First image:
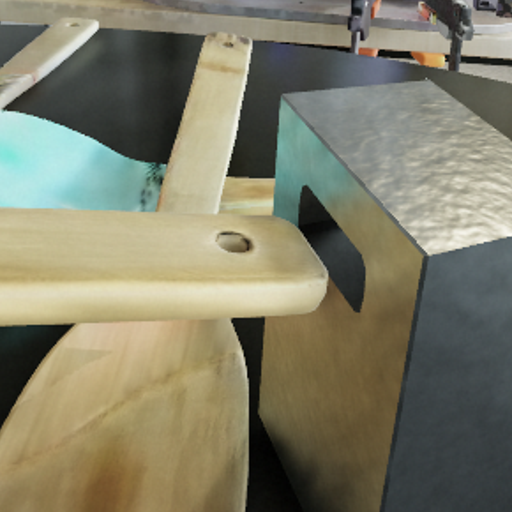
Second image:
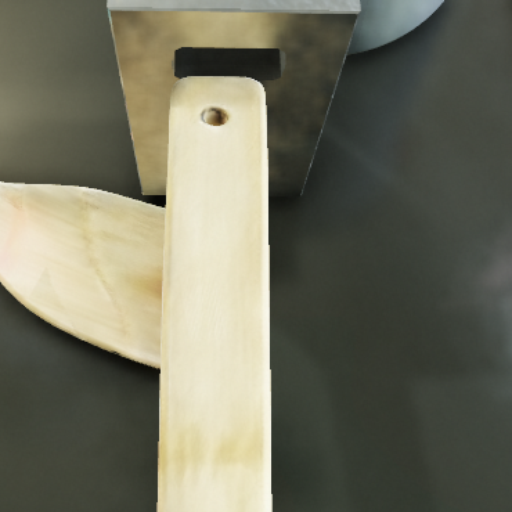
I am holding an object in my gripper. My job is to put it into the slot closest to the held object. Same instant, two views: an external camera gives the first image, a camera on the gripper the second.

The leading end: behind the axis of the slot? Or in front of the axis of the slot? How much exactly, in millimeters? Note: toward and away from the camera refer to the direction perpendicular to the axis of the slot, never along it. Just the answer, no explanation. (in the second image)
Behind, 5.0 mm
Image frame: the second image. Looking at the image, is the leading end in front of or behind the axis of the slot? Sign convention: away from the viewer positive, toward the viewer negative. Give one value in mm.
5.0
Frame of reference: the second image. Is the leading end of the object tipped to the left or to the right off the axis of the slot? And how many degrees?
0°
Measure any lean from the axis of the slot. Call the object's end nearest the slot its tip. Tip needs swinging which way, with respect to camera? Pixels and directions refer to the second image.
Toward the camera.
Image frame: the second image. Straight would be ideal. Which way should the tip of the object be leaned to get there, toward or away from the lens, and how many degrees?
Toward the lens, 11°
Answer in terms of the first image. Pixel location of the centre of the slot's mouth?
(329, 245)
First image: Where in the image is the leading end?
(311, 260)
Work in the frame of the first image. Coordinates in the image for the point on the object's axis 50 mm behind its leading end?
(31, 271)
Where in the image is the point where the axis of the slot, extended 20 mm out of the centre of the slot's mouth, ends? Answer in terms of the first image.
(228, 266)
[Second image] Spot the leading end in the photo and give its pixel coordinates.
(218, 83)
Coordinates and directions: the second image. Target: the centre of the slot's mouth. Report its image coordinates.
(228, 64)
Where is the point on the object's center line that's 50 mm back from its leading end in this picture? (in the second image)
(217, 230)
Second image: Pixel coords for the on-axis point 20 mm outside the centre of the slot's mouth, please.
(229, 128)
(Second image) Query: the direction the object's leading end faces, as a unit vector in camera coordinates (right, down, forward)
[0.00, -0.89, 0.45]
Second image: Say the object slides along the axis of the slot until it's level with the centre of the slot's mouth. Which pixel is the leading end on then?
(217, 77)
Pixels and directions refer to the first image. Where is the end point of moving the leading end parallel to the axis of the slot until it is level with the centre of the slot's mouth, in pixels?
(321, 258)
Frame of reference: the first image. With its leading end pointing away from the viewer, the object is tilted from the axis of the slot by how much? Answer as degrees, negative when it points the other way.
6
